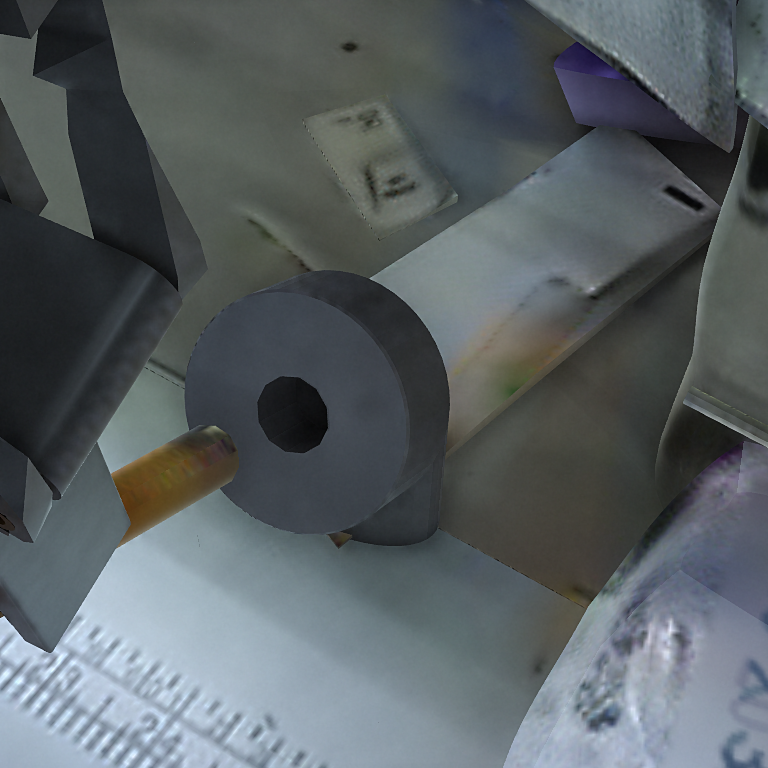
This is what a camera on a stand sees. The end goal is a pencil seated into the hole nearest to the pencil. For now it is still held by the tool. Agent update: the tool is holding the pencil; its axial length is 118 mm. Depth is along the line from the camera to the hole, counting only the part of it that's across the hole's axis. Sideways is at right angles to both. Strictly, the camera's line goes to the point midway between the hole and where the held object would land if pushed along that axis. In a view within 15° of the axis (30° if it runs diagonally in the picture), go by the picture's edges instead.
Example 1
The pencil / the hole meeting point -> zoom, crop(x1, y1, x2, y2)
crop(40, 160, 460, 580)
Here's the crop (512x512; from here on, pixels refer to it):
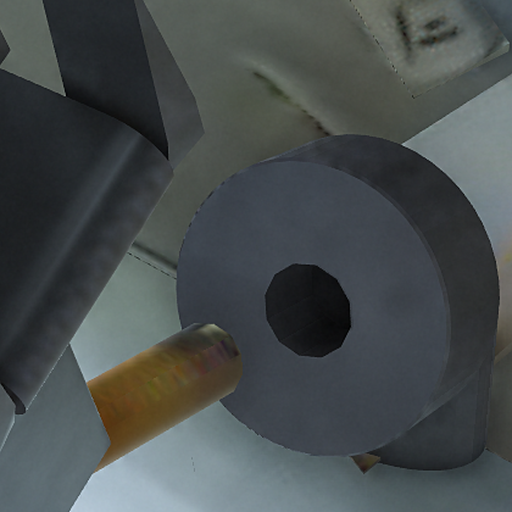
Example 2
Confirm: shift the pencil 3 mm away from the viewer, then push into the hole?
Not yet. Swing the pencil's tail end 5° away from the viewer, pivoting on its leading end. Then make that move, and slide it straight in.
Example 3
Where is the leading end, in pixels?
(210, 359)
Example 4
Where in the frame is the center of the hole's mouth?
(307, 310)
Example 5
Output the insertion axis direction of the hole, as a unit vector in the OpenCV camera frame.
[0.42, -0.24, 0.87]
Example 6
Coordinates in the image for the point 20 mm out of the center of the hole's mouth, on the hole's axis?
(245, 345)
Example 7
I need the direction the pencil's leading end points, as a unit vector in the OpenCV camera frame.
[0.35, -0.21, 0.91]
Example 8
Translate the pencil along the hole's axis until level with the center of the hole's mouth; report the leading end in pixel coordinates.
(318, 299)
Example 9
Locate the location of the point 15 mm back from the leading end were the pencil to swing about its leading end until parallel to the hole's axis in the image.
(154, 390)
